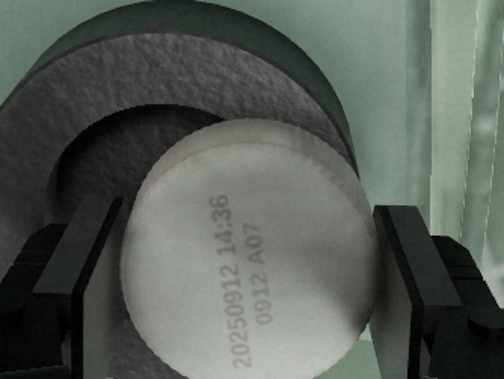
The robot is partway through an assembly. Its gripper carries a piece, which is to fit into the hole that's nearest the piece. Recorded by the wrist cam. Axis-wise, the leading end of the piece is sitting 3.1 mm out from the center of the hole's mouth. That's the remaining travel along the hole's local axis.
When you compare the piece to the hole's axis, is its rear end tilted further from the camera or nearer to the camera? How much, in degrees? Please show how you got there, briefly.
If it were straight, the piece would be seen about 29° from end-on
It's seen about 23° from end-on
Its rear end leans 29 - 23 = 6° nearer to the camera, so its leading end points further from the camera
Final answer: 6° nearer
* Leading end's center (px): (252, 234)
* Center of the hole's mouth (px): (166, 219)
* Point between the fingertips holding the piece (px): (248, 268)
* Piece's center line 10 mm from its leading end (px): (250, 260)
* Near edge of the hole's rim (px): (180, 105)
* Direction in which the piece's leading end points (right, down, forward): [0.01, -0.15, 0.99]
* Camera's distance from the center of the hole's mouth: 16.4 cm
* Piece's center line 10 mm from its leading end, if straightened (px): (250, 266)
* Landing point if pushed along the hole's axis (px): (252, 225)
